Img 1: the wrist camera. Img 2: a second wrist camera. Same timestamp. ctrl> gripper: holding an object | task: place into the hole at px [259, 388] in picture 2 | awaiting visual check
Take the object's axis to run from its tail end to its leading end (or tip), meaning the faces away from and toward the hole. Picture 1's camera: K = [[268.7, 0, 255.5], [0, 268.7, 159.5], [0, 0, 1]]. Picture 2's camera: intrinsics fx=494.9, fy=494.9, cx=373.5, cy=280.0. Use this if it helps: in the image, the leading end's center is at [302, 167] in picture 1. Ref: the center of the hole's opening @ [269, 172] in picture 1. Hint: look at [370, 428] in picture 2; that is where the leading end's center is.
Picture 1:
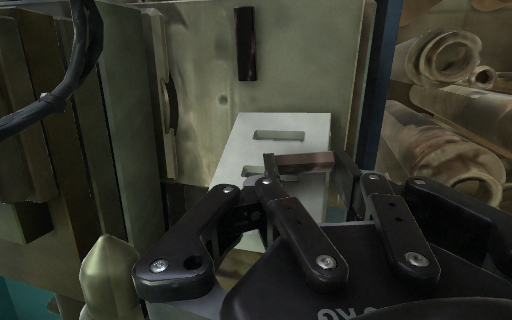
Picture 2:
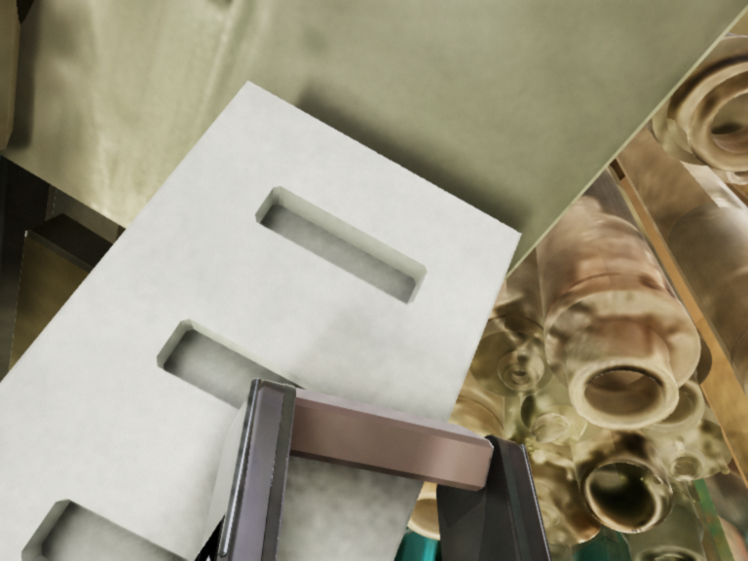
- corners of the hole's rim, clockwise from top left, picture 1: [243, 165], [299, 168], [297, 181], [240, 177]
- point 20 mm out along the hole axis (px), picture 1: [264, 153]
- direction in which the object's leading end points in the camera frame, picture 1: [0.03, 0.42, 0.91]
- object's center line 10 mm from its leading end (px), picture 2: [387, 442]
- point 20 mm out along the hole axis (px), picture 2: [262, 370]
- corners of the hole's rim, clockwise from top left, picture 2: [184, 315], [362, 410], [337, 462], [151, 363]
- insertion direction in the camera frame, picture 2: [-0.23, 0.34, 0.91]
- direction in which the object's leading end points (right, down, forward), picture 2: [-0.30, 0.04, 0.95]
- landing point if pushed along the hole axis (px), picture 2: [365, 430]
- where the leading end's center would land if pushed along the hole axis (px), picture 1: [302, 172]
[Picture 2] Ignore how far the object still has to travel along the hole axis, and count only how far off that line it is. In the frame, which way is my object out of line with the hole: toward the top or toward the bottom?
bottom
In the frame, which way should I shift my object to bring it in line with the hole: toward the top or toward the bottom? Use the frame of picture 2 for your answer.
top
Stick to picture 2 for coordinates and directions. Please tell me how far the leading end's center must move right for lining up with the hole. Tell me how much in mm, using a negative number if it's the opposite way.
-21
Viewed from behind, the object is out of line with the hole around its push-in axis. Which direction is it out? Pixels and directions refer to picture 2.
Counterclockwise
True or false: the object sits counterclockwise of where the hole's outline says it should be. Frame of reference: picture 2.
True.
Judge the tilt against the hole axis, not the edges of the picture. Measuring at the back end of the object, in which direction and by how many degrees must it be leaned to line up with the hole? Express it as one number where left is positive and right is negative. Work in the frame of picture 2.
+4.7°
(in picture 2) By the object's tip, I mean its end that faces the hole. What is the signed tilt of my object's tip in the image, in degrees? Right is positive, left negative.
-4.7°
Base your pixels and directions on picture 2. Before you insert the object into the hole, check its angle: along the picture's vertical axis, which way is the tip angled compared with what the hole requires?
Up
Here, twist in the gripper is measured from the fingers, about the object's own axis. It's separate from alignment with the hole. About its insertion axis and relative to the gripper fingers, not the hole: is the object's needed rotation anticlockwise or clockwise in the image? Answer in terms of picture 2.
clockwise
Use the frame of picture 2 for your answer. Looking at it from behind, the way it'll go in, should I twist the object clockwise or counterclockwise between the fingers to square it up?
clockwise
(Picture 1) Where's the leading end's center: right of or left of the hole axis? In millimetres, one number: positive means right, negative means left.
22
